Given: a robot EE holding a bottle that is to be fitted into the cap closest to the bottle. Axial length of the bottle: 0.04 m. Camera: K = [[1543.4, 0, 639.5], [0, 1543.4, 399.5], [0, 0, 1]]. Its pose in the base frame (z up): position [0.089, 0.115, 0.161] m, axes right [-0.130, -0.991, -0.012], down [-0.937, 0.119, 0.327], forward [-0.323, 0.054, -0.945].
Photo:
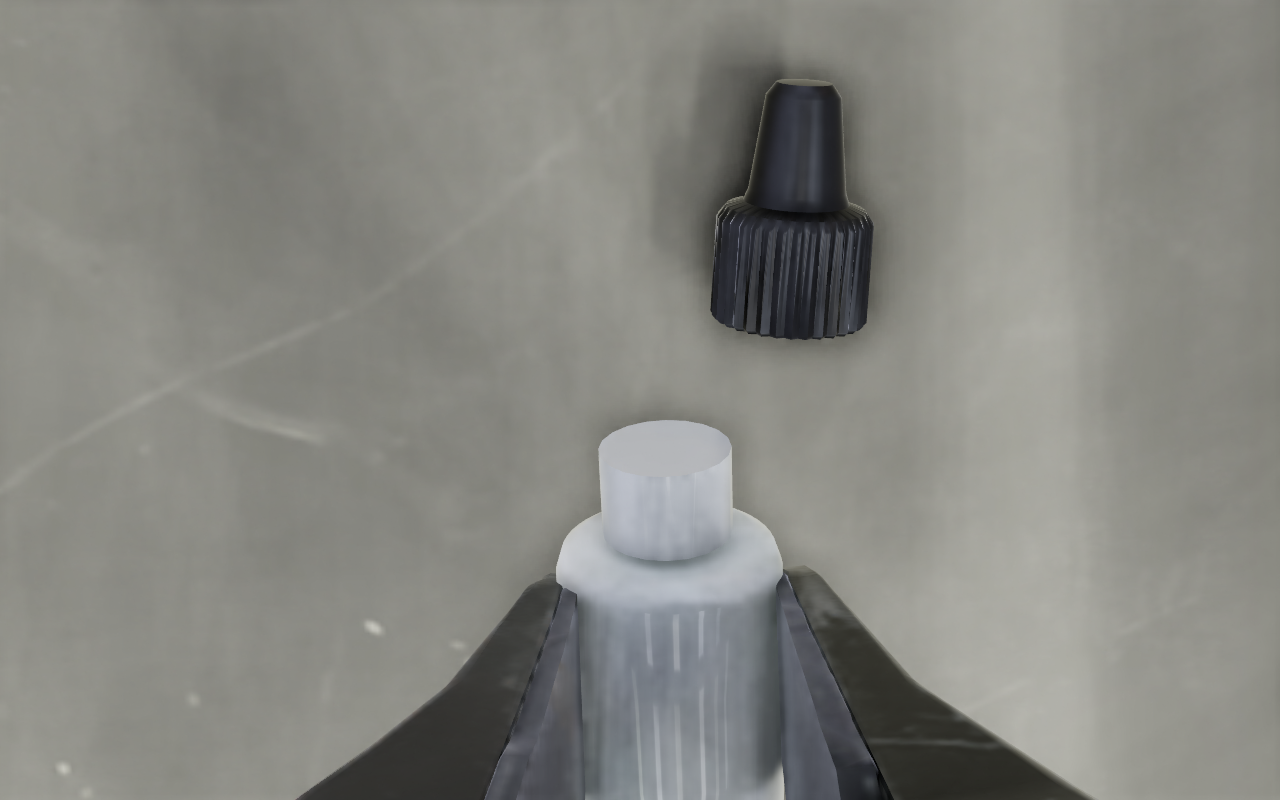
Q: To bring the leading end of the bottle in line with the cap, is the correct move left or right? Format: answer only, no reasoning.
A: right
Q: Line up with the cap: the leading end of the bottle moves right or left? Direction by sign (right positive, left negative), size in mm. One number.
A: 10.9
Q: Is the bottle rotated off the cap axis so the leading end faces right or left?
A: left
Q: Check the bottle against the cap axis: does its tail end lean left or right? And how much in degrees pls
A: right, 4.1°
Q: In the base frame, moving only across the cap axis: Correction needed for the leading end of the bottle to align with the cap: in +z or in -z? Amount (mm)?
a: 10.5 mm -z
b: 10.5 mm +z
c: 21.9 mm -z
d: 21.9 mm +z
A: c
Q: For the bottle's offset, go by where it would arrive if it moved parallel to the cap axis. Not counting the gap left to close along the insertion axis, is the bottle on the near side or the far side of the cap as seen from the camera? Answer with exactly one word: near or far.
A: near
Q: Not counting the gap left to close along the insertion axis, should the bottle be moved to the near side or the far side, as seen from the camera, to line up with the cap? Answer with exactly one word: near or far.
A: far
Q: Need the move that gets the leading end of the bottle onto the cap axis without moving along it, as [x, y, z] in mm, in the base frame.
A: [-2.2, -12.1, -21.9]
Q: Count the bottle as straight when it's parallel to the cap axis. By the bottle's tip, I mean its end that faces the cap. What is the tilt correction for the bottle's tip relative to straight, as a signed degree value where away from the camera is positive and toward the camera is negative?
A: +4.9°
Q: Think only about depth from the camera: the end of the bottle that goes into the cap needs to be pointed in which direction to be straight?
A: Away from the camera
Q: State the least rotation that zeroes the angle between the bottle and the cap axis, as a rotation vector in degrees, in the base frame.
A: [1, 5, -4]
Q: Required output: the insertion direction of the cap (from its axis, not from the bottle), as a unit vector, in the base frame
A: [0.99, -0.17, 0.00]
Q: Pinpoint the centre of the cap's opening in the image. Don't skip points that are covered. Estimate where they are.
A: [788, 319]
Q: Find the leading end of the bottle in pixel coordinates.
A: [664, 447]
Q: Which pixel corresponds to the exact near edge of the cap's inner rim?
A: [789, 337]
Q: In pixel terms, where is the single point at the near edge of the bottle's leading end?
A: [660, 477]
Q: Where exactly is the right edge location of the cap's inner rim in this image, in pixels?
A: [852, 323]
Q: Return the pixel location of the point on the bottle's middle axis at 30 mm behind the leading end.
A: [674, 727]
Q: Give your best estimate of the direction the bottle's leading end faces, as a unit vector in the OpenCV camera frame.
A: [-0.04, -0.92, -0.40]
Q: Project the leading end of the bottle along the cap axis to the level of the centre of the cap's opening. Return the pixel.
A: [668, 382]
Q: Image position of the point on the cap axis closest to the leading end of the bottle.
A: [783, 377]
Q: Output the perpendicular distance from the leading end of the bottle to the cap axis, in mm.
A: 25.1 mm
